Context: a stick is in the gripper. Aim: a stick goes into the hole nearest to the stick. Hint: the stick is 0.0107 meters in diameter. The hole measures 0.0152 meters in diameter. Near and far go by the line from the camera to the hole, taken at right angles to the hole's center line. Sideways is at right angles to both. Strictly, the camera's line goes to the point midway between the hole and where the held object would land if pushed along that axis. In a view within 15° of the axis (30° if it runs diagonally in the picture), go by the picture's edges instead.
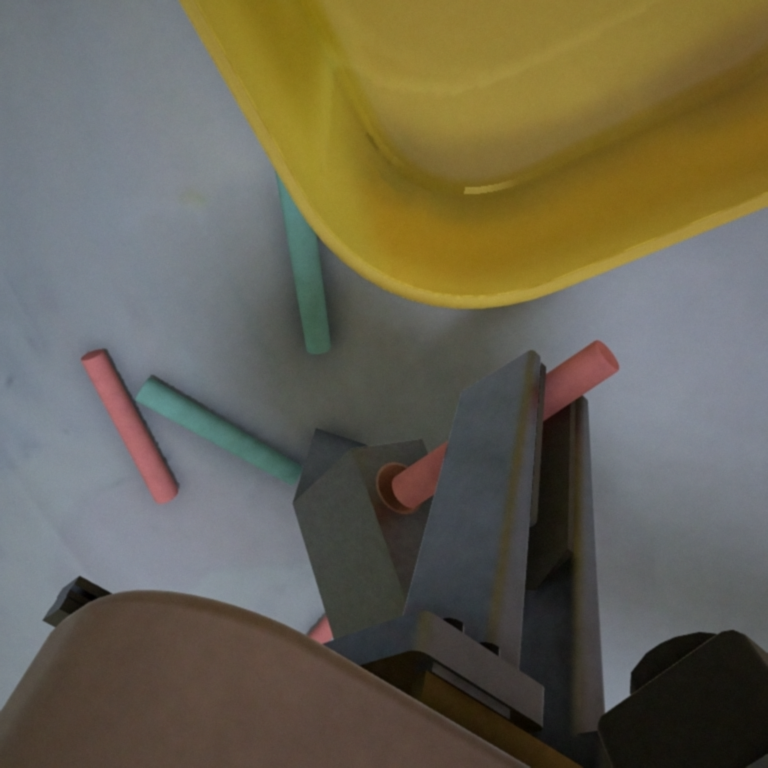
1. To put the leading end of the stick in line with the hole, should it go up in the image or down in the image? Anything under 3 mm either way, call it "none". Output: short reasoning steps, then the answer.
Leading end at [404, 492], hole at [400, 487]
Gap along the axis ≈ 2.9 mm
Pushed straight in, it lands at [399, 495]
Its miss has a component of 6.0 px down in the image
Scale that way ≈ 3.31 px/mm
Offset = 6.0 / 3.31 = 1.8 mm
Answer: none
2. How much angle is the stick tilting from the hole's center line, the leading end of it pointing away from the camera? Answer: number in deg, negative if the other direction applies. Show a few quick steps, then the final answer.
If it were straight, the stick would be seen about 39° from end-on
It's seen about 55° from end-on
Its back end leans 55 - 39 = 16° farther from the camera, so its leading end points closer to the camera
Answer: -16
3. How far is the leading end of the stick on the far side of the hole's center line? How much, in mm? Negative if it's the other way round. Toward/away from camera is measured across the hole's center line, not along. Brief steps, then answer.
Leading end at [404, 492], hole at [400, 487]
Gap along the axis ≈ 2.9 mm
Pushed straight in, it lands at [399, 495]
Its miss has a component of 5.2 px closer to the camera
Scale that way ≈ 2.56 px/mm
Offset = 5.2 / 2.56 = 2.0 mm
Answer: -2.0
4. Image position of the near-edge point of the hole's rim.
[384, 499]
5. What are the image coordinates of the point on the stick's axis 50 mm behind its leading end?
[534, 404]
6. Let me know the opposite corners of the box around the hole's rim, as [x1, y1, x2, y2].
[378, 464, 421, 511]
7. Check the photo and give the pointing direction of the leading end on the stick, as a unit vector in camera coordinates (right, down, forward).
[-0.66, 0.54, 0.52]
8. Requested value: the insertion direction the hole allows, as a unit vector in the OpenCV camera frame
[-0.49, 0.50, 0.72]
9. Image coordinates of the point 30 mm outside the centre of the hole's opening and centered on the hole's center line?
[455, 445]
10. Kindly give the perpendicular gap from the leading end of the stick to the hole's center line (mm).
2.7 mm
